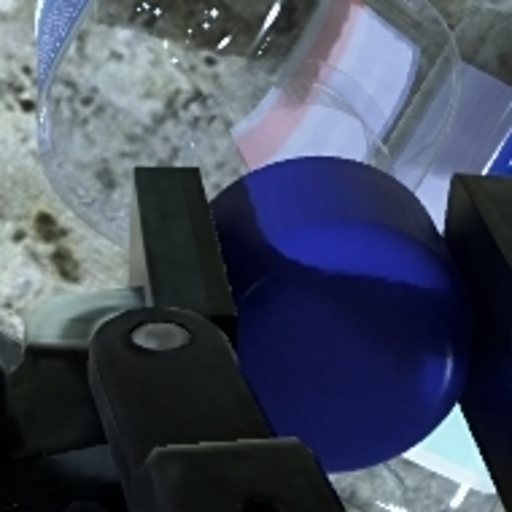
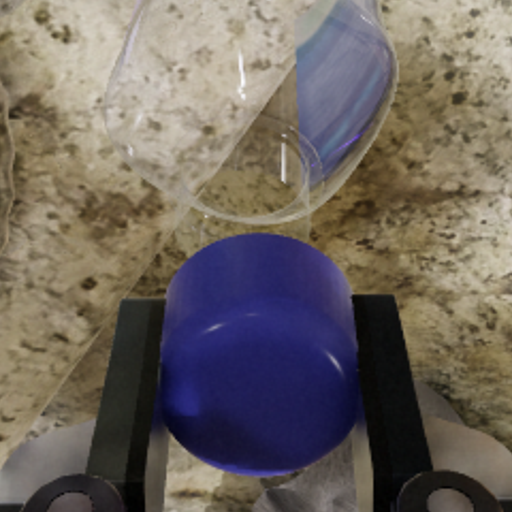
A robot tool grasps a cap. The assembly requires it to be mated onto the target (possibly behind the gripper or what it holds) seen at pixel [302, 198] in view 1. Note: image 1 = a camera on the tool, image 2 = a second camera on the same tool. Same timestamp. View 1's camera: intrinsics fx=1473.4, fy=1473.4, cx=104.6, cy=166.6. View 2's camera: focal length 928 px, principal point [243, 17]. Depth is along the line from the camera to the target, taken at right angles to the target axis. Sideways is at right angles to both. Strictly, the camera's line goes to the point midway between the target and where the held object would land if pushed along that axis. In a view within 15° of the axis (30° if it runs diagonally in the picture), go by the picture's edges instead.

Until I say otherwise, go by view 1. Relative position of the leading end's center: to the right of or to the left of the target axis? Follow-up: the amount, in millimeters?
4.1 mm left

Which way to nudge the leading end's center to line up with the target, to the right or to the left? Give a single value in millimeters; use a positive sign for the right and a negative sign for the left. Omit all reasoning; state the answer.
4.1

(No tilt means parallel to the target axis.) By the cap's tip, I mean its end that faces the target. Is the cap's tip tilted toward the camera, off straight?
Yes.

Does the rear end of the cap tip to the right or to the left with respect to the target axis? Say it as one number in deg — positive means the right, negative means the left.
-5

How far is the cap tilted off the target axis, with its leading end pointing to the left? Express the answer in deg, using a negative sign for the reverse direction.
-5
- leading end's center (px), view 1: [308, 277]
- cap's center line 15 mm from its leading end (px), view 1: [331, 344]
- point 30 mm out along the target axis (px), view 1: [350, 278]
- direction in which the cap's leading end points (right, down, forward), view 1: [-0.03, -0.40, 0.91]
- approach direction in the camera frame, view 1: [-0.05, -0.28, 0.96]
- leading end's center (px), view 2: [259, 316]
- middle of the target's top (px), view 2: [241, 227]
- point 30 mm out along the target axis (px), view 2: [235, 348]
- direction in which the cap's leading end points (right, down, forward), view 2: [0.02, -0.31, 0.95]
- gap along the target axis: 25.0 mm
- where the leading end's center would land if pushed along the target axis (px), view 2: [261, 219]
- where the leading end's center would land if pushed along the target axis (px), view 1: [274, 211]
